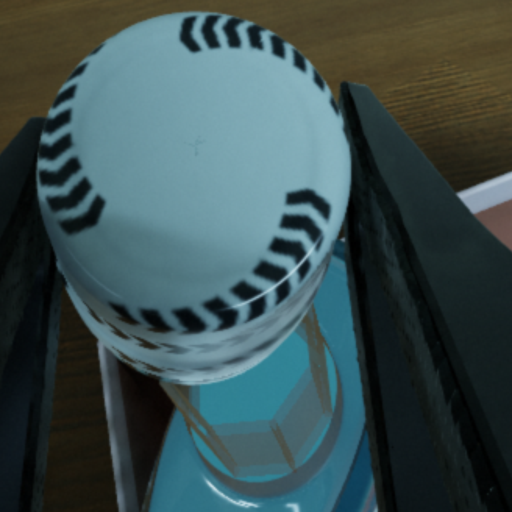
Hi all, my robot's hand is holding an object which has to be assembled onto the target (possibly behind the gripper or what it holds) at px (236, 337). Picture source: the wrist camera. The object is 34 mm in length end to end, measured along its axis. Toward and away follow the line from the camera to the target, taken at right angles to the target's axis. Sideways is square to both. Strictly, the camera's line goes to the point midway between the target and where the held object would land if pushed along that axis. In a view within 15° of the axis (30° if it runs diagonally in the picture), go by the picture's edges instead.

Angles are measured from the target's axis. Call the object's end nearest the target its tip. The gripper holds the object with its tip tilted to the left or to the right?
The tip is tilted to the left.
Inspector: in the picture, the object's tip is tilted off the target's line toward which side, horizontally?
Left
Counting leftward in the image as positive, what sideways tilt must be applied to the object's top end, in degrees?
6.3°
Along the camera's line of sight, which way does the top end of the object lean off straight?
Toward the camera
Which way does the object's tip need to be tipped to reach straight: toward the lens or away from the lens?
Toward the lens, by 14.3°.
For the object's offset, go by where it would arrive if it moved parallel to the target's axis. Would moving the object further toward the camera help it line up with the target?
Yes
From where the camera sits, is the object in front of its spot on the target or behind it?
behind
